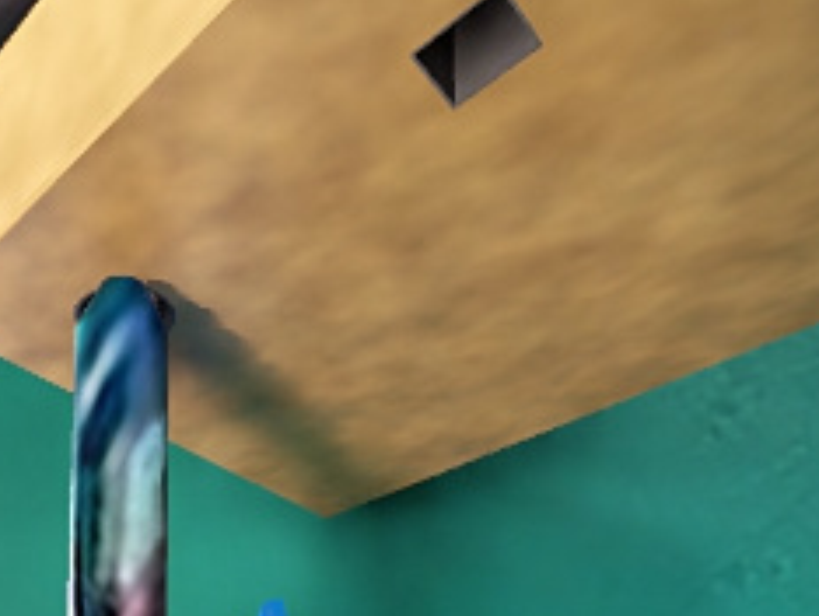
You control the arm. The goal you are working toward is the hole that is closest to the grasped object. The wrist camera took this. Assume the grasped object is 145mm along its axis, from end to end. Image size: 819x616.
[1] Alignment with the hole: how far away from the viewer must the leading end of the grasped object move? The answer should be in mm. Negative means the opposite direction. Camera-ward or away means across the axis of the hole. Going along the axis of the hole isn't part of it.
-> +8.4
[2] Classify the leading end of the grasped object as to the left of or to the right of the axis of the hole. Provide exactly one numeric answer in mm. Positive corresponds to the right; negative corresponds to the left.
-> -0.2
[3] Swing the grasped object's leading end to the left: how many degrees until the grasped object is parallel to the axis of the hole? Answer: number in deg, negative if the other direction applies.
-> +1
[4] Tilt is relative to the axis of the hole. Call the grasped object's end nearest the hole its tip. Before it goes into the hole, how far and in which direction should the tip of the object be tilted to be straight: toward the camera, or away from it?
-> 3° away from the camera
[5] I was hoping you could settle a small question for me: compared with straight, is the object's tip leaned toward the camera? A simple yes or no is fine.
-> Yes
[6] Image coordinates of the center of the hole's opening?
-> [125, 316]
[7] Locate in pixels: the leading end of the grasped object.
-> [123, 286]
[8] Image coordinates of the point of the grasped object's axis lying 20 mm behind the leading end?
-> [120, 445]
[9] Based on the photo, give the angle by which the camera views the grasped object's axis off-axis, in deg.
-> 57 deg
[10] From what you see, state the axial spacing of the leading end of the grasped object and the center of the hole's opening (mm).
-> 1.9 mm
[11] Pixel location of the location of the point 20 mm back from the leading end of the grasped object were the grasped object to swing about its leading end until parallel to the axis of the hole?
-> [123, 441]
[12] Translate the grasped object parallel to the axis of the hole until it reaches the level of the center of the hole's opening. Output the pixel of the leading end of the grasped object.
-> [123, 272]
